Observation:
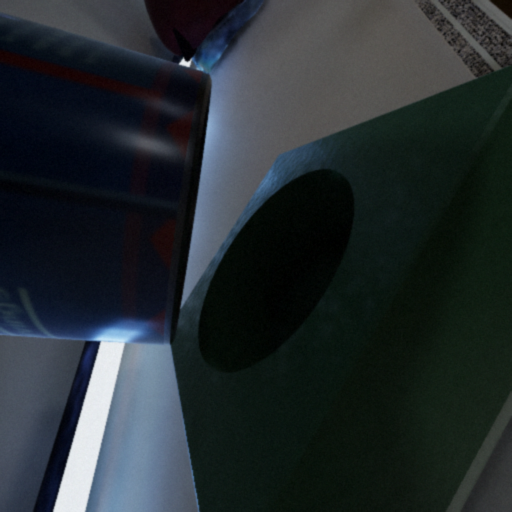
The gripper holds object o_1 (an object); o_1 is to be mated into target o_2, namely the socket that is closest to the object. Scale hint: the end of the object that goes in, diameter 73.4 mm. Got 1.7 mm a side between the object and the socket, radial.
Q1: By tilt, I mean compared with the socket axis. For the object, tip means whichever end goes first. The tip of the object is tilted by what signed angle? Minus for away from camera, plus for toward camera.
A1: +9°
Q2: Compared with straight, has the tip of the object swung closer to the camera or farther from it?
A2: closer
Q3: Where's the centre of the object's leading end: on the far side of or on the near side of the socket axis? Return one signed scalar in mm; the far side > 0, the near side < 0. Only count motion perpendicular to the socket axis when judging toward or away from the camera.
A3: -4
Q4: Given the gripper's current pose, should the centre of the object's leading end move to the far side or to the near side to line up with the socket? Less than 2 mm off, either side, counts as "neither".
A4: far side
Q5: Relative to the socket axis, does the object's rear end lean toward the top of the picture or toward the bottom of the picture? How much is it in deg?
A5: down, 24 deg
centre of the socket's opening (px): [260, 260]
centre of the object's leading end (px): [193, 217]
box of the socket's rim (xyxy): [198, 169, 353, 372]
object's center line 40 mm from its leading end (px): [40, 190]
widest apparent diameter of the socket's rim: 234 px
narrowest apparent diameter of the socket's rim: 105 px
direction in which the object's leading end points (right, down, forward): [0.96, 0.14, 0.22]
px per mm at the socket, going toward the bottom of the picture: 2.8
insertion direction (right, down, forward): [0.76, 0.51, 0.40]
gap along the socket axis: 28 mm
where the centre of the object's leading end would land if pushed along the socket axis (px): [263, 263]
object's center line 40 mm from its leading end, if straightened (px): [50, 123]
